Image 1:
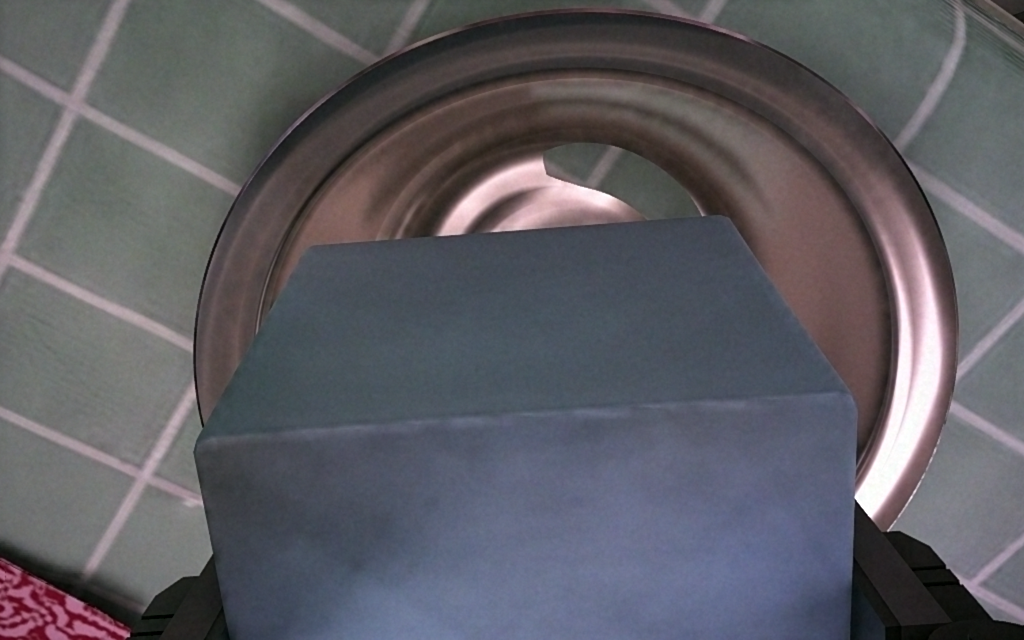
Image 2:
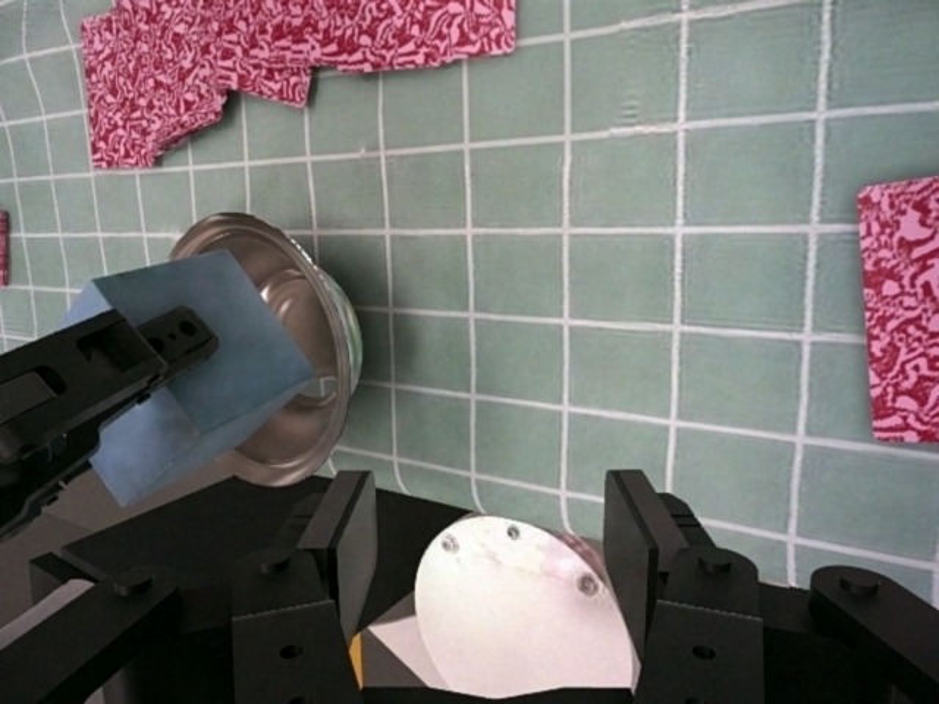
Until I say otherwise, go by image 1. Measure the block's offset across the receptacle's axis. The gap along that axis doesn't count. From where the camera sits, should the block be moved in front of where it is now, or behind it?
behind

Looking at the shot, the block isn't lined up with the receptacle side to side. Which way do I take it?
Right

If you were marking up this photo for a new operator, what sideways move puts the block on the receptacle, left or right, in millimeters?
Right, 8.5 mm

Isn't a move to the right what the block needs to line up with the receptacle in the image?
Yes

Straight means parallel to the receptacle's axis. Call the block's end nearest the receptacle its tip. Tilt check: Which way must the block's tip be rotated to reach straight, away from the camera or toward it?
The tip must be rotated 7° toward the camera.

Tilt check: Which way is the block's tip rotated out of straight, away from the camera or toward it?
The tip is rotated 7° away from the camera.
